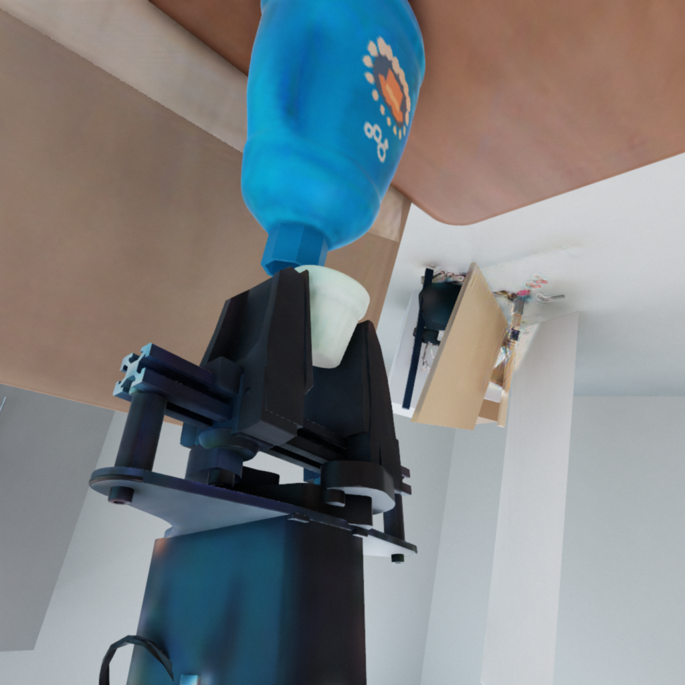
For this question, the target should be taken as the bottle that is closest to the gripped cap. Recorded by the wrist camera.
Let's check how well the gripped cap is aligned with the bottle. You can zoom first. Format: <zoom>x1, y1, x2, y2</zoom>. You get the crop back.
<zoom>190, 120, 430, 360</zoom>
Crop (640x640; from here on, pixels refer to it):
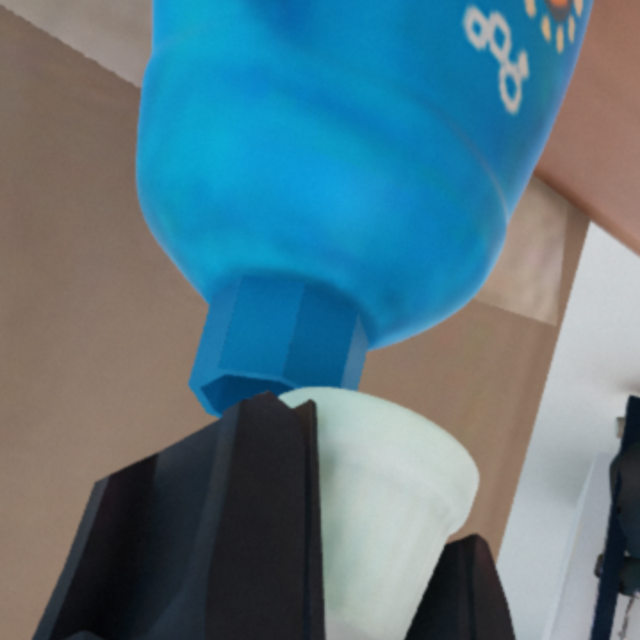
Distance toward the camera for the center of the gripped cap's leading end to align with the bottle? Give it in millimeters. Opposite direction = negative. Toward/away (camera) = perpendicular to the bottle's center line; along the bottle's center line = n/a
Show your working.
Leading end at (375, 443), bottle at (269, 408)
Gap along the axis ≈ 5.7 mm
Pushed straight on, it lands at (385, 399)
Its miss has a component of 37.8 px toward the camera
Scale that way ≈ 3.28 px/mm
Offset = 37.8 / 3.28 = 11.5 mm
Answer: -11.5
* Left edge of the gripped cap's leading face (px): (270, 404)
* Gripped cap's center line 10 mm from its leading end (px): (348, 519)
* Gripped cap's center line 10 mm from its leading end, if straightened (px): (357, 522)
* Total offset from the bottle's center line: 17.7 mm
